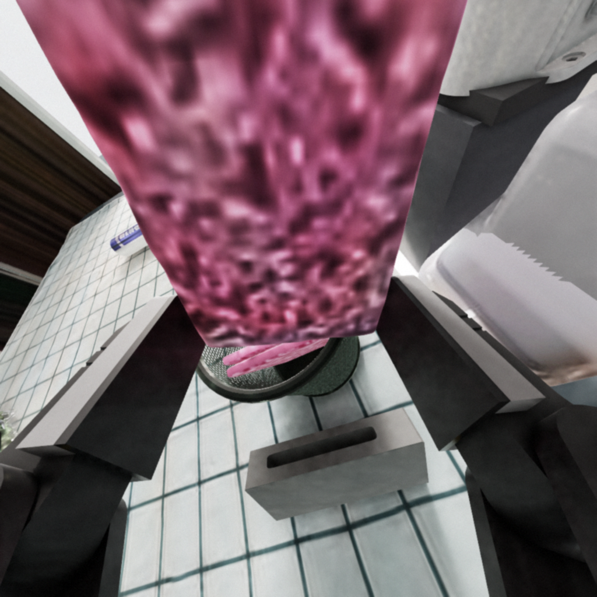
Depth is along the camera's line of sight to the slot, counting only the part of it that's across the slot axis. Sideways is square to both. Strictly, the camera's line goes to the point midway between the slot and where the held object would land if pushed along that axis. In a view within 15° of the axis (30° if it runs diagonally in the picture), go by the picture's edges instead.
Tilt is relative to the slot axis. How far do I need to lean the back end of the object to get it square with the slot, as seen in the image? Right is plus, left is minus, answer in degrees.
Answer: -10°
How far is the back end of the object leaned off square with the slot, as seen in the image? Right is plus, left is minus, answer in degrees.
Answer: 10°
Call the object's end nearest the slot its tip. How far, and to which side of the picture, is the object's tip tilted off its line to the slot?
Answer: 10° to the left
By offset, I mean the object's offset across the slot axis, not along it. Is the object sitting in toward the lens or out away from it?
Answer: in
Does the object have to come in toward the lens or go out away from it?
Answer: out
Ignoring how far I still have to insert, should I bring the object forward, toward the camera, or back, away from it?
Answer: I should bring it back.
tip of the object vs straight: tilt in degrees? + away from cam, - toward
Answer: +16°
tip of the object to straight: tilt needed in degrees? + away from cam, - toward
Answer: -16°
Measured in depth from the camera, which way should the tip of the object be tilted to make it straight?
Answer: Toward the camera
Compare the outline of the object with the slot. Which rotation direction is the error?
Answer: Clockwise
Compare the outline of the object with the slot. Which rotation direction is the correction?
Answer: Counterclockwise
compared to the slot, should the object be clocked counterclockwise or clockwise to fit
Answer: counterclockwise
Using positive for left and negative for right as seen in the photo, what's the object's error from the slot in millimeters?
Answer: -10.4 mm
